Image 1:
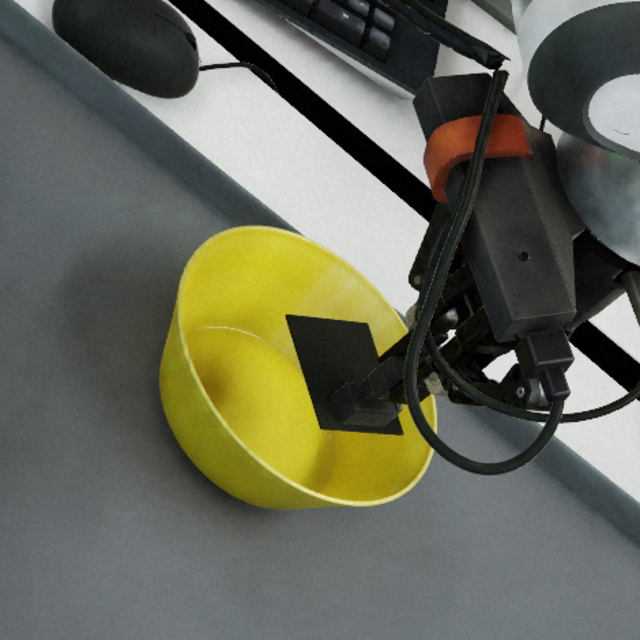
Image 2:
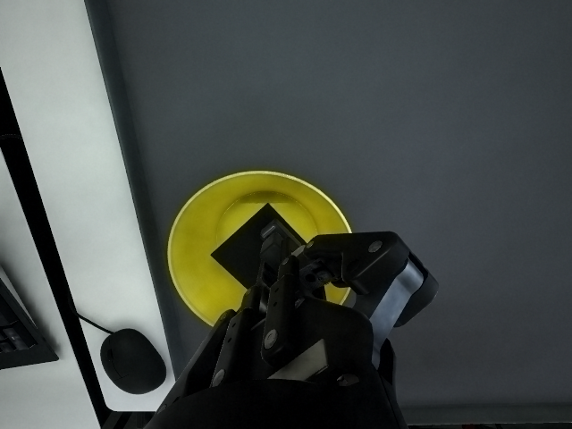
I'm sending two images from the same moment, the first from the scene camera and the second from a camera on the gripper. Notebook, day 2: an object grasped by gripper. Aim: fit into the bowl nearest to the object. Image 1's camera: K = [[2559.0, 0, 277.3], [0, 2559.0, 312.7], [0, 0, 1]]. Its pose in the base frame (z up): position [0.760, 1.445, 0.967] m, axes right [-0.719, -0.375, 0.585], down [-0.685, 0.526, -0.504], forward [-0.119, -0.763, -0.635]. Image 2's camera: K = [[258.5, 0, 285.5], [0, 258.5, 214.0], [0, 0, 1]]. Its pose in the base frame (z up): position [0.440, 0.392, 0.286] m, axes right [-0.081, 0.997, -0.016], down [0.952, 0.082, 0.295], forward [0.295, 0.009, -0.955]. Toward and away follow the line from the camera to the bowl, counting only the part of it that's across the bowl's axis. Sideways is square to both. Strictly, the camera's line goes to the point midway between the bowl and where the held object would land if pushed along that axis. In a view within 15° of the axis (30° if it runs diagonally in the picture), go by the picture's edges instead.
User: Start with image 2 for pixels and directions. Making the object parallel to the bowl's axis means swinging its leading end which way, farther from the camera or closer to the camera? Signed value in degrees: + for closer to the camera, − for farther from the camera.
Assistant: 0.6
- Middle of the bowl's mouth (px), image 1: (311, 361)
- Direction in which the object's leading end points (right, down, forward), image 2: [0.02, -0.28, 0.96]
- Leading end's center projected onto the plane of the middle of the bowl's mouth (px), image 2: (263, 248)
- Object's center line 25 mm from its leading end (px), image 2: (259, 266)
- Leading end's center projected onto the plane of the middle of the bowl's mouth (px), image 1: (333, 383)
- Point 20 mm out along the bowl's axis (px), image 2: (259, 276)
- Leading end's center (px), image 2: (262, 253)
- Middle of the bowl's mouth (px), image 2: (261, 265)
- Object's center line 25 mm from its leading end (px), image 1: (371, 353)
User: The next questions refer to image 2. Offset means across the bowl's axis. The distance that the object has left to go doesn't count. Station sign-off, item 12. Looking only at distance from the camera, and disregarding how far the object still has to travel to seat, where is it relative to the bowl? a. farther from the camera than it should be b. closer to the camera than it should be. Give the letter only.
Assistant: b
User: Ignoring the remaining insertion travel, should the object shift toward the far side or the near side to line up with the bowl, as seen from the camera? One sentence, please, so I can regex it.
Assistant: It should shift toward the far side.
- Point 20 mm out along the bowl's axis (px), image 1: (333, 343)
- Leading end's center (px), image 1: (343, 375)
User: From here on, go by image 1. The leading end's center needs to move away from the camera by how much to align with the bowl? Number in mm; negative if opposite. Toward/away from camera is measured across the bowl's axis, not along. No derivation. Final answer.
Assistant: -2.5
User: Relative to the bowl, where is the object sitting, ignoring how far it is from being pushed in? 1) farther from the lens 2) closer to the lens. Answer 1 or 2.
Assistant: 1
